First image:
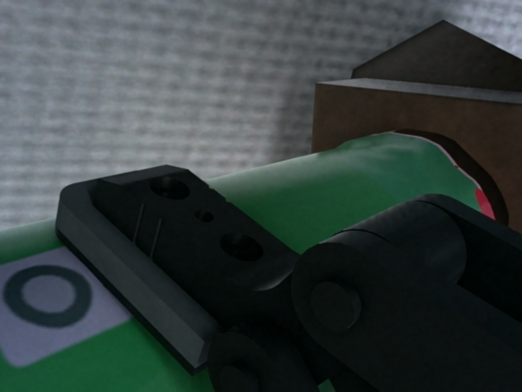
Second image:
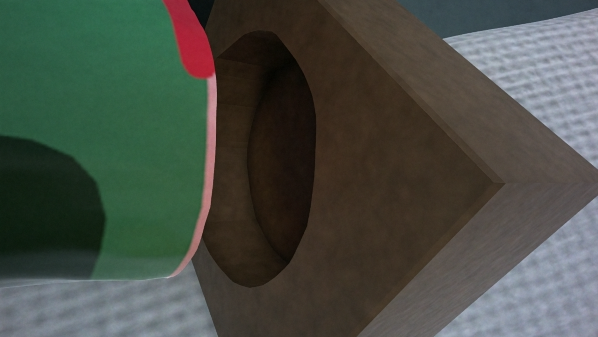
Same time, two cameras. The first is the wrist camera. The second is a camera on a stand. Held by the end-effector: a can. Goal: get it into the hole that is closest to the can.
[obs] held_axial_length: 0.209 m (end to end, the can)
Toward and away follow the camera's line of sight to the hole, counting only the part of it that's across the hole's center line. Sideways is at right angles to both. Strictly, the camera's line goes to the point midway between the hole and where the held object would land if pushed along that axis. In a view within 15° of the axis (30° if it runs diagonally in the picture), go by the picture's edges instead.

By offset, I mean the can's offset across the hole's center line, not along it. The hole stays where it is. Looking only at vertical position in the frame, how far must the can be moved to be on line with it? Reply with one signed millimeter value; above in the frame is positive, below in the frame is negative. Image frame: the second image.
-4.9 mm
